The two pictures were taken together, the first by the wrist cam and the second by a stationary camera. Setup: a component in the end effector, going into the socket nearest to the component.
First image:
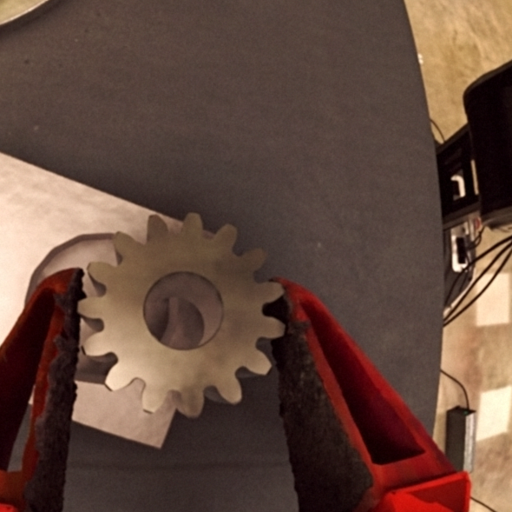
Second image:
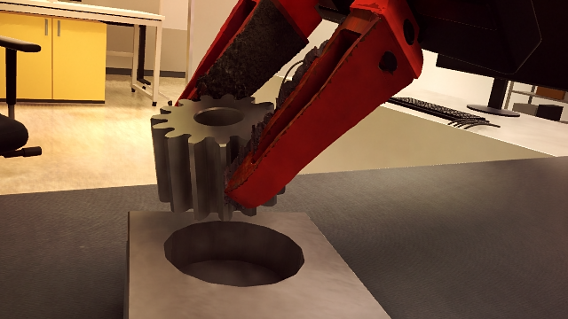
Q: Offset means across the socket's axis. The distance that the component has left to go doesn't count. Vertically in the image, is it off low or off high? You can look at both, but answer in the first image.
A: Low
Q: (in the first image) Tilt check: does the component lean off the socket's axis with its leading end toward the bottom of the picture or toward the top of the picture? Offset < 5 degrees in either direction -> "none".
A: down
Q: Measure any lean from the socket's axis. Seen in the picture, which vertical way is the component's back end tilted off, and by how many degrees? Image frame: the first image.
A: Up, 11°
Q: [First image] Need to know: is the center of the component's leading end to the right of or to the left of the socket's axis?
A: right
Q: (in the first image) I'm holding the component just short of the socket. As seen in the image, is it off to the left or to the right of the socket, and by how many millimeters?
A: To the right, 18.1 mm
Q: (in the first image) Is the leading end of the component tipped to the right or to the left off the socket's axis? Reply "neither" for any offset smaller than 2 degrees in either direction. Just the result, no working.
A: right
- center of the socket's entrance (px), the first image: (101, 308)
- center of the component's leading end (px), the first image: (174, 327)
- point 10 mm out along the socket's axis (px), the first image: (101, 310)
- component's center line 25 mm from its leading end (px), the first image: (183, 310)
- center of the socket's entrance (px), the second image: (235, 249)
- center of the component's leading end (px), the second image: (222, 186)
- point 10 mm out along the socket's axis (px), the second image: (238, 219)
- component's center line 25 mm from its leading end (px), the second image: (219, 117)
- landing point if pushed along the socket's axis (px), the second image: (218, 224)
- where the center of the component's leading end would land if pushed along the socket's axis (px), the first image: (165, 323)
